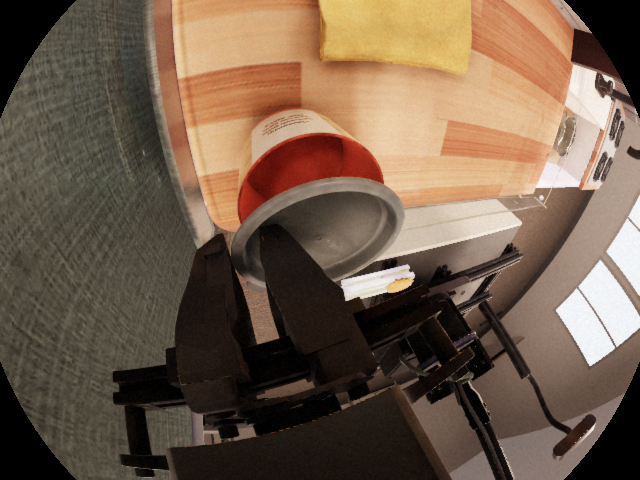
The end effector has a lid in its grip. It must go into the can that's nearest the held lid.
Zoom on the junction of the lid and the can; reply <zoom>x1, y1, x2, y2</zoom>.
<zoom>200, 100, 440, 340</zoom>
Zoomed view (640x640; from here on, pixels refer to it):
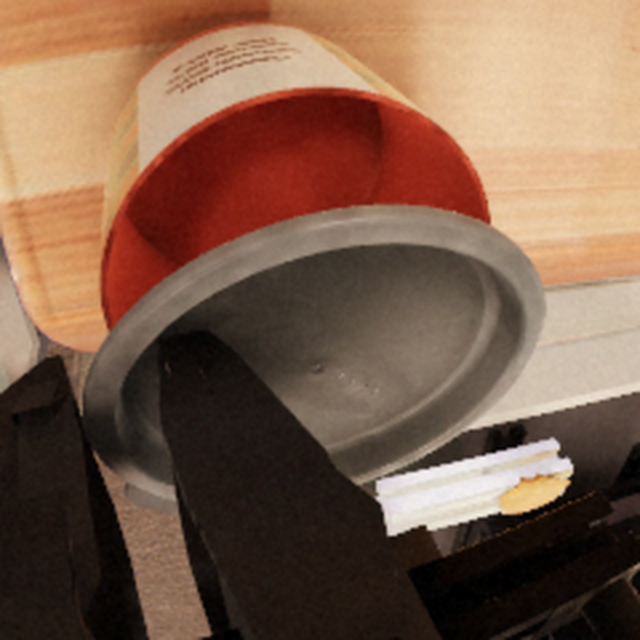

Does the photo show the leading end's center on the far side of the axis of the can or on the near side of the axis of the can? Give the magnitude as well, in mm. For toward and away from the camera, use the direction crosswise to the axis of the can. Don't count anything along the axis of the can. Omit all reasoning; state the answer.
Far side, 3.5 mm

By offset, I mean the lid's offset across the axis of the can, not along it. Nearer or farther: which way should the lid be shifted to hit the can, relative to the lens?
Nearer

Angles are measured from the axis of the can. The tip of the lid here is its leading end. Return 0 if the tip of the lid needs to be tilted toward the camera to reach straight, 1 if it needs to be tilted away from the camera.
1

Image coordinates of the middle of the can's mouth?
x=307, y=286

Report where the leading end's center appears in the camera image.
x=315, y=362

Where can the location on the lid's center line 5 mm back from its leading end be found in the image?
x=325, y=391

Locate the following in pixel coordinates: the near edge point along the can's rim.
x=236, y=110

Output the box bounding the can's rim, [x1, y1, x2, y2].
[106, 94, 484, 426]

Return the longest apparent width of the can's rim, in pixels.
389 px

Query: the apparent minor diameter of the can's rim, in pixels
317 px

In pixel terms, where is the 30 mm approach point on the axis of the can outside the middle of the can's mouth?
x=368, y=423

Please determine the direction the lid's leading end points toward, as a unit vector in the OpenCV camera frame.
[-0.27, -0.80, 0.54]

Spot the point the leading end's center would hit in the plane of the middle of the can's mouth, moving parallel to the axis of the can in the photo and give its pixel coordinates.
x=295, y=310
